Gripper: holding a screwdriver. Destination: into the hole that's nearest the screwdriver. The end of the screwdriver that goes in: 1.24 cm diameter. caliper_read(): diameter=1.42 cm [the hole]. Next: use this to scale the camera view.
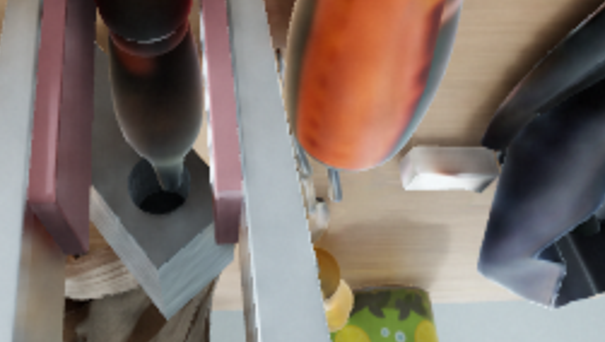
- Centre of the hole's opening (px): (159, 183)
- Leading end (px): (170, 184)
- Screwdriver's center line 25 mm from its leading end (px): (163, 126)
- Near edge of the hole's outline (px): (163, 214)
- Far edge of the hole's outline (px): (156, 153)
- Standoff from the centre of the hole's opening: 0.1 mm
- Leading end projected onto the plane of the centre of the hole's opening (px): (170, 184)
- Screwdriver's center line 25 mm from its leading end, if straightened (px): (165, 133)
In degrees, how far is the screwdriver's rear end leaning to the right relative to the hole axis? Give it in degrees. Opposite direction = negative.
-1
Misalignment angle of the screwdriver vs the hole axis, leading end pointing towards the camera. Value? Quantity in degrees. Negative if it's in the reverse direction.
4
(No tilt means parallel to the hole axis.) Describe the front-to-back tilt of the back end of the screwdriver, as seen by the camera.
Leaning away from the camera
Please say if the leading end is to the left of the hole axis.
No
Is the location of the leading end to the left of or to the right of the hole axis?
Right
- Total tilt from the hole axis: 4°
